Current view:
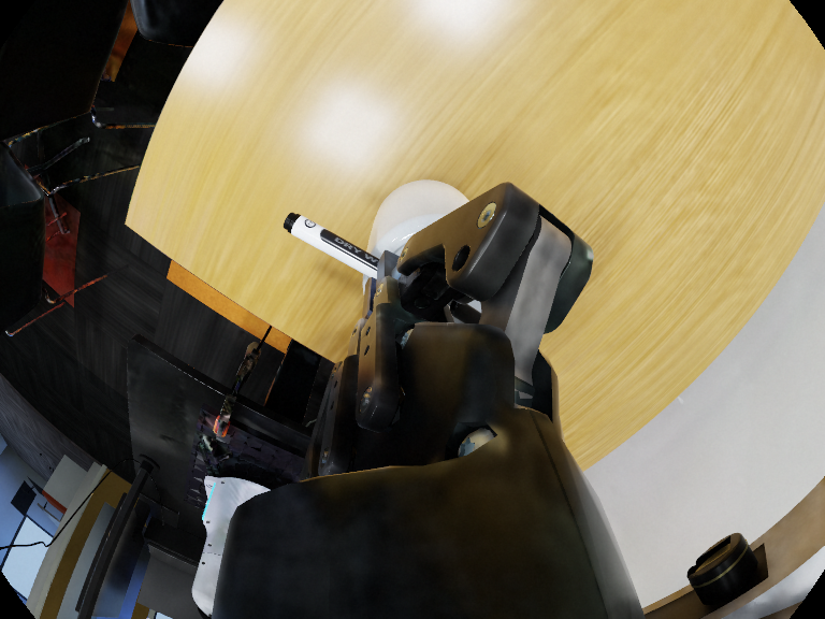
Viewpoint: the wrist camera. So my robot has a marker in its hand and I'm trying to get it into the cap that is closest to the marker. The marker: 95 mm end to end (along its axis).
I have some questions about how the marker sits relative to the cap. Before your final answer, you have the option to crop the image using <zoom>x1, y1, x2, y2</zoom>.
<zoom>390, 260, 500, 370</zoom>
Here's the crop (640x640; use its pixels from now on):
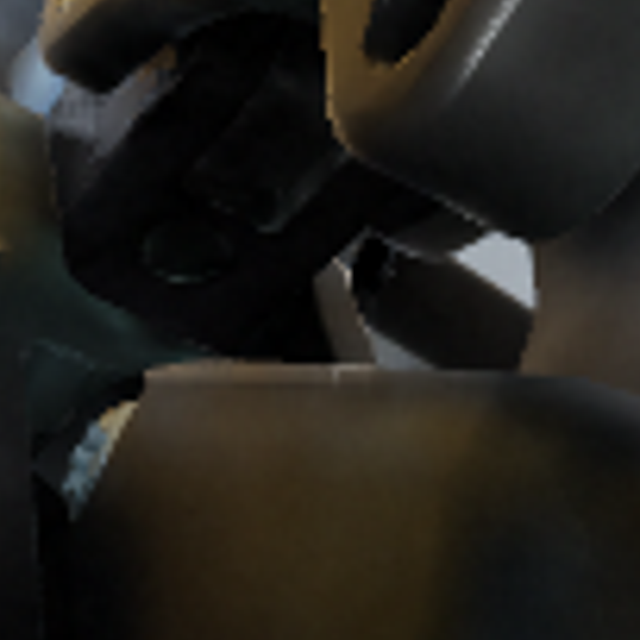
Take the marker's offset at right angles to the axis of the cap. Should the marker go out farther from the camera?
Yes
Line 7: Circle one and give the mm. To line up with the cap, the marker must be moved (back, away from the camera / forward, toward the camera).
Back, away from the camera, 8.2 mm
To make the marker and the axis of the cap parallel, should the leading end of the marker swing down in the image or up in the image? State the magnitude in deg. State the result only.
down, 2°
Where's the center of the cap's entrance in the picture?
(367, 265)
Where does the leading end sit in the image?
(379, 313)
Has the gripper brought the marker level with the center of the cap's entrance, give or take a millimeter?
yes
